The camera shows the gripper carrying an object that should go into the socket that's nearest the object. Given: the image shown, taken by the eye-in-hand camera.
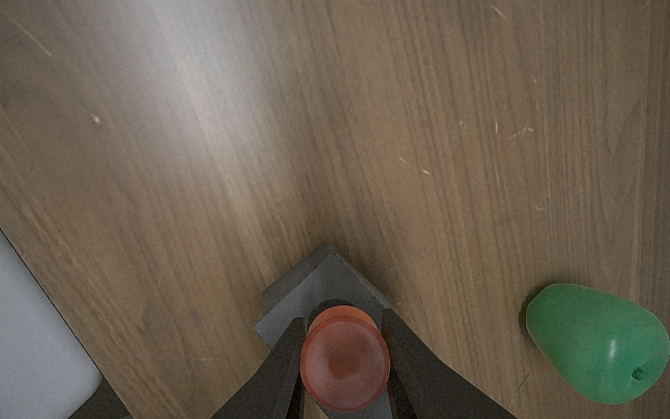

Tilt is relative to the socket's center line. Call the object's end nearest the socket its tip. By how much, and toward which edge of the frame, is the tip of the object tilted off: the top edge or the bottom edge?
2° toward the top edge

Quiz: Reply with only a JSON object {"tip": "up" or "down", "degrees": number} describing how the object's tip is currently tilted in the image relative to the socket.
{"tip": "up", "degrees": 2}

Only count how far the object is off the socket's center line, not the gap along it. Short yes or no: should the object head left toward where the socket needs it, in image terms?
Yes
